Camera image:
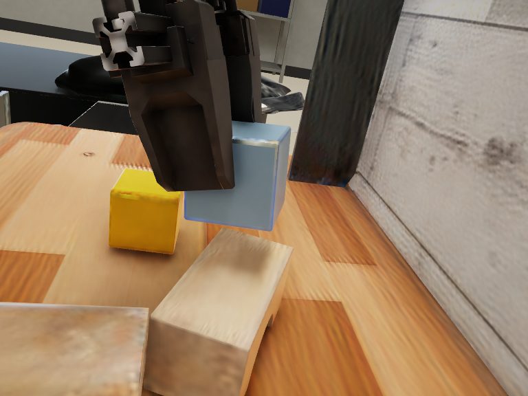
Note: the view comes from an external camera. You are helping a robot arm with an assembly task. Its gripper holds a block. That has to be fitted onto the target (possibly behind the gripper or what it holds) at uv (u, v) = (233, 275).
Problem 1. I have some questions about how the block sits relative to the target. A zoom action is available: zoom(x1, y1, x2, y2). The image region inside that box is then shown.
zoom(50, 60, 370, 380)
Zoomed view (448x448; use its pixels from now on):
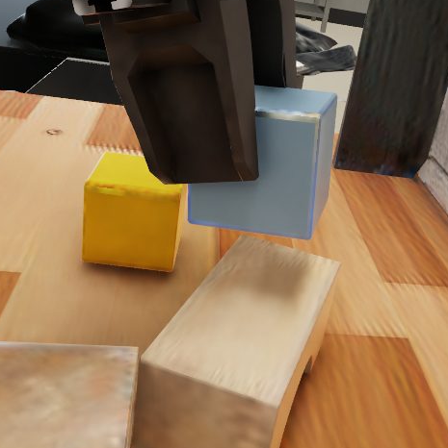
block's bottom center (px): (262, 212)
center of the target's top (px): (257, 301)
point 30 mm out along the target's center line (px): (277, 189)
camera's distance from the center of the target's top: 15.1 cm
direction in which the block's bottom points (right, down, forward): [-0.07, 0.94, 0.34]
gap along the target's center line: 16.3 mm
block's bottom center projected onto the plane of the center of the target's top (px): (253, 266)
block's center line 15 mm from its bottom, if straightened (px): (272, 157)
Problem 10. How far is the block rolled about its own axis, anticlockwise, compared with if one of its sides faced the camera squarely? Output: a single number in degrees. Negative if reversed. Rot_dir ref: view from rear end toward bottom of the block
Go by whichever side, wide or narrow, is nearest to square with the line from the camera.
-13
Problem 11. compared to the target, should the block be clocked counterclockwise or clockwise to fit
clockwise
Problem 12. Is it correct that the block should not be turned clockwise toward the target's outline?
No
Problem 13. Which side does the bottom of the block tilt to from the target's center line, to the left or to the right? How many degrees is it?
6 degrees right
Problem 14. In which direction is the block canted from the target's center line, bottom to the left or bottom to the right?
right
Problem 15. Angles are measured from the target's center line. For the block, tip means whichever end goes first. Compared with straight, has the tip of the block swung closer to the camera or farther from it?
closer
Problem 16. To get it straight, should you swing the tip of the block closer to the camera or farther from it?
farther
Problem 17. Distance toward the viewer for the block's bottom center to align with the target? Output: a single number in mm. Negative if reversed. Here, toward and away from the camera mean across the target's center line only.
15.3
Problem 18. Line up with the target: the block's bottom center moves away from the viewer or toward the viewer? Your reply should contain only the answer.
toward
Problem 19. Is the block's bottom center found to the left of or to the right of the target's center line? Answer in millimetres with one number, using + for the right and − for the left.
-2.5
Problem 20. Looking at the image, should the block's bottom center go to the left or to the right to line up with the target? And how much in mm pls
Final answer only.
2.5 mm right
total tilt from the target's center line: 8 degrees
